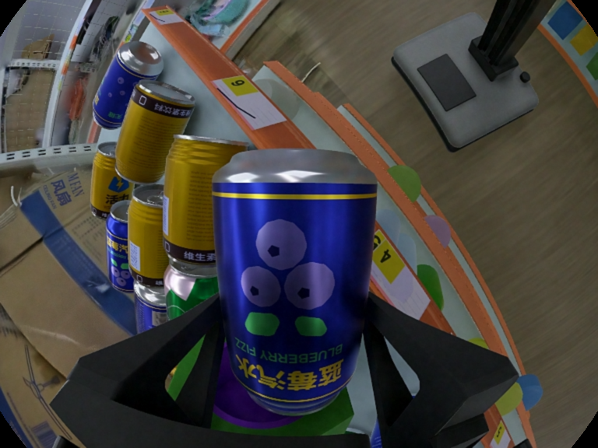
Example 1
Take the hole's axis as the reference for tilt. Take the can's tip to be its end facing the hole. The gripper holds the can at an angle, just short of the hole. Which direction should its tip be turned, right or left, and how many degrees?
Left, 4 degrees

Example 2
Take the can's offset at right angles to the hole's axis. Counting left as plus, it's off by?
-19.9 mm

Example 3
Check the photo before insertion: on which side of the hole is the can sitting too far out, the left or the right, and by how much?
The right, 19.9 mm

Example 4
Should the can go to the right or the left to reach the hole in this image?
The left

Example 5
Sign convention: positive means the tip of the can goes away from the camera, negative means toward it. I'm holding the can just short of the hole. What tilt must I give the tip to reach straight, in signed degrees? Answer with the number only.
4

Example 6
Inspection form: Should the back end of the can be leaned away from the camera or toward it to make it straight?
The back end should be leaned 4° toward the camera.

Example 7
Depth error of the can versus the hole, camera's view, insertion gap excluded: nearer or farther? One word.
nearer

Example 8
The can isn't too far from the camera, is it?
No, it isn't.
